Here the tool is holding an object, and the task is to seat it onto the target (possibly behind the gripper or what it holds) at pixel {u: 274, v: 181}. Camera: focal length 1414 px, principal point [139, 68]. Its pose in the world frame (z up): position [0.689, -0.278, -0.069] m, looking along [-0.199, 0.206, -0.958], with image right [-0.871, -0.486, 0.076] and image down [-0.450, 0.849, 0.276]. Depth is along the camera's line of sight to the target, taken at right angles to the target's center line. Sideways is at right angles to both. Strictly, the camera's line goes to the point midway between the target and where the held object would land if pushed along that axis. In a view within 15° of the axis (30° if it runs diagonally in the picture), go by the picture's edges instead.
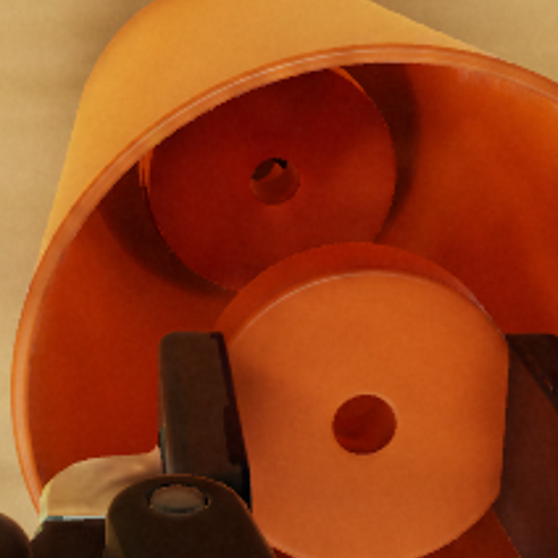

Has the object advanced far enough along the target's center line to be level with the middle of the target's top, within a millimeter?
no
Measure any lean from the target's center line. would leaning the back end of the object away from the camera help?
yes
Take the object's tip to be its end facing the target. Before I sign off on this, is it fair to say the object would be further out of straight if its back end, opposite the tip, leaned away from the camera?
No
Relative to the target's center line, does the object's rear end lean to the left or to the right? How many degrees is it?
0°
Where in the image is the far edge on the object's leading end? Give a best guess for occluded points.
[407, 514]
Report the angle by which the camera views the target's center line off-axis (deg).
23°
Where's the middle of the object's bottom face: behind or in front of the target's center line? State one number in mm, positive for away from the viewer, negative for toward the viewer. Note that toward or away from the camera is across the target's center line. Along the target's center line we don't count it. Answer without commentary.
10.1
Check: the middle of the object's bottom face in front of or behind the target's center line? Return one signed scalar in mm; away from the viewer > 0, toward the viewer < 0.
10.1
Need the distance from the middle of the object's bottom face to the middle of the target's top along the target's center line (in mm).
43.4 mm
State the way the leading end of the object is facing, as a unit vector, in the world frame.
[-0.08, 0.05, -1.00]
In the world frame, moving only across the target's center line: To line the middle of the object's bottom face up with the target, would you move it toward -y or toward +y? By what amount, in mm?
-y, 7.8 mm
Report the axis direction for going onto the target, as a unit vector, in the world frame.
[0.00, 0.00, -1.00]
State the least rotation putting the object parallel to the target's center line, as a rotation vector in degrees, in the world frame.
[-3, -4, 0]
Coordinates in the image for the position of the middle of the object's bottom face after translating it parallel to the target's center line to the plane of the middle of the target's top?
[286, 244]
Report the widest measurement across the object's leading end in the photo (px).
308 px
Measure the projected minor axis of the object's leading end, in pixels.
284 px
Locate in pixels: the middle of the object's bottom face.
[349, 387]
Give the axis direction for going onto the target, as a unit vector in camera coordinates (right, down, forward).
[-0.08, -0.28, 0.96]
